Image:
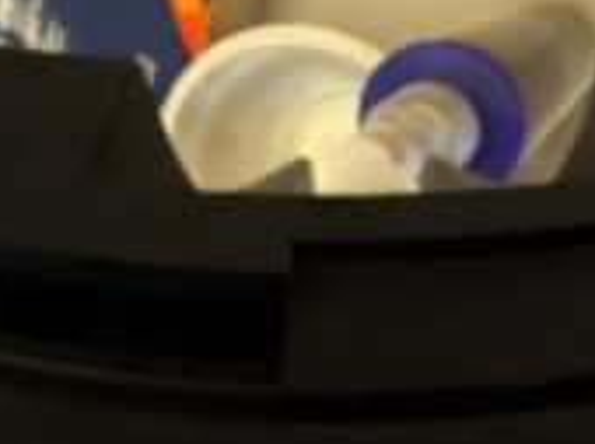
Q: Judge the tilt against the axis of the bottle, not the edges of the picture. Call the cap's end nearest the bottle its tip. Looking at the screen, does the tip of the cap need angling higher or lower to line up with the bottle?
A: Higher

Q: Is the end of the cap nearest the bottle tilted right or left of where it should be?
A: left

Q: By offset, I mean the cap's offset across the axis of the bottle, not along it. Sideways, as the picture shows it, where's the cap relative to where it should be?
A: Too far right

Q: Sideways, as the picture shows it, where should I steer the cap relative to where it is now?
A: Further left

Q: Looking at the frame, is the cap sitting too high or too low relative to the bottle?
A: Too low

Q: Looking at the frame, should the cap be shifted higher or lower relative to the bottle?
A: Higher
